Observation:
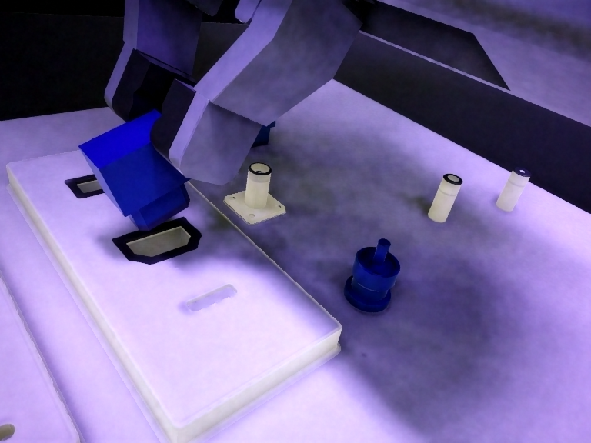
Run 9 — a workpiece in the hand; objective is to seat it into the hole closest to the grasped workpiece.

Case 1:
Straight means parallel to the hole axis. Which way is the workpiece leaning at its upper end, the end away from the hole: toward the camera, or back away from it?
Toward the camera
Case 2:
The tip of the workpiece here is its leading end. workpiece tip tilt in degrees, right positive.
17.0
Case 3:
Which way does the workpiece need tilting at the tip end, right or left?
Left
